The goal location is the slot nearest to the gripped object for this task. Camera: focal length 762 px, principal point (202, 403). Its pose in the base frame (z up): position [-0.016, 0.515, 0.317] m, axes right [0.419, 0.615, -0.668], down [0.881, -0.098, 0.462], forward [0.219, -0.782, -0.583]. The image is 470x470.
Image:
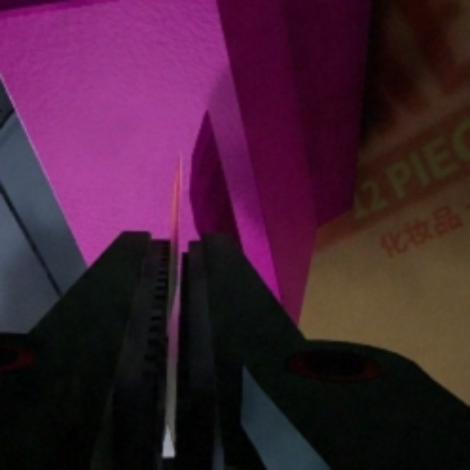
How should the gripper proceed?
Swing the gripped object's back end 8.6 deg left and 18.9 deg farther from the camera, pivoting on its leading end. Then push it straight in.

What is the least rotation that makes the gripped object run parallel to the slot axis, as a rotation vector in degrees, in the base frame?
[18, 2, -11]

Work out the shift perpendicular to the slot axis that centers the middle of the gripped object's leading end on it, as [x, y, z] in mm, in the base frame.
[0.4, 0.2, -0.3]

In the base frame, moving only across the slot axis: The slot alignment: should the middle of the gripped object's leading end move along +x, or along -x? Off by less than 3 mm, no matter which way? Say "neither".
neither
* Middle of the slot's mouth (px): (215, 225)
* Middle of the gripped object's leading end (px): (197, 275)
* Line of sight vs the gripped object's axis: 28.2 deg
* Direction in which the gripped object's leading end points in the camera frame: [-0.01, -0.61, 0.79]
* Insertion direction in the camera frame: [0.22, -0.79, 0.57]
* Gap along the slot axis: 15.7 mm
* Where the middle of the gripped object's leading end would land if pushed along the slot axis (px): (213, 224)
